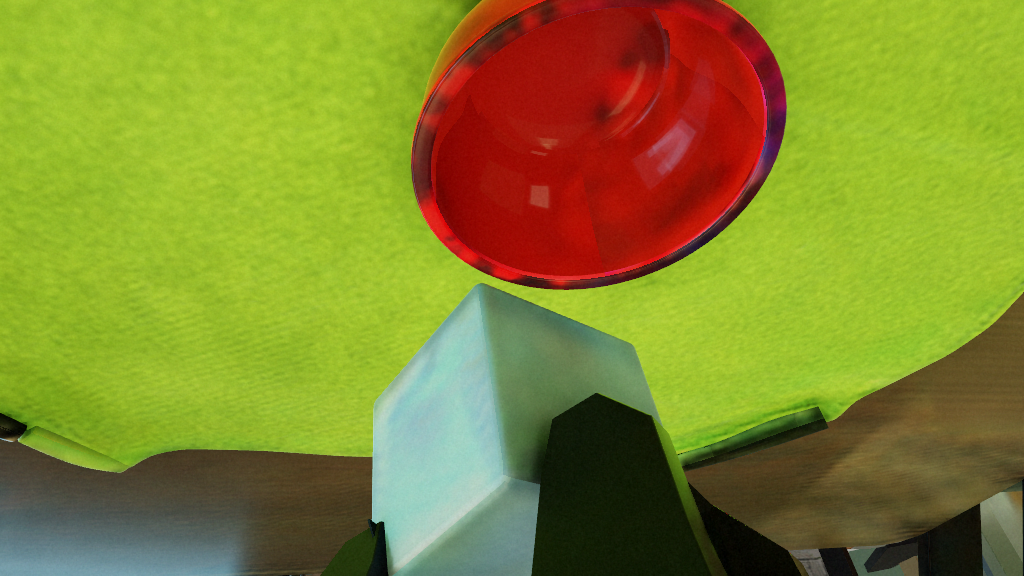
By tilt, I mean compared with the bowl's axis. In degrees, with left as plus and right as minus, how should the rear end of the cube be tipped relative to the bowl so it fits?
+2°
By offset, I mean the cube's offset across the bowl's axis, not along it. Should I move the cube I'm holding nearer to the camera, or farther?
I should move it nearer.
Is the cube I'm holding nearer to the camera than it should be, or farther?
It's farther than it should be.
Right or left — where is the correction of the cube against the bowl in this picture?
Right
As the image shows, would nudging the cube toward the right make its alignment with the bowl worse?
No
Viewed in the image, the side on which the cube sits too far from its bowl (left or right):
Left
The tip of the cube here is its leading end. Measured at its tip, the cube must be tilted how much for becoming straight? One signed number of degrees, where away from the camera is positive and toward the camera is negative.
-5°
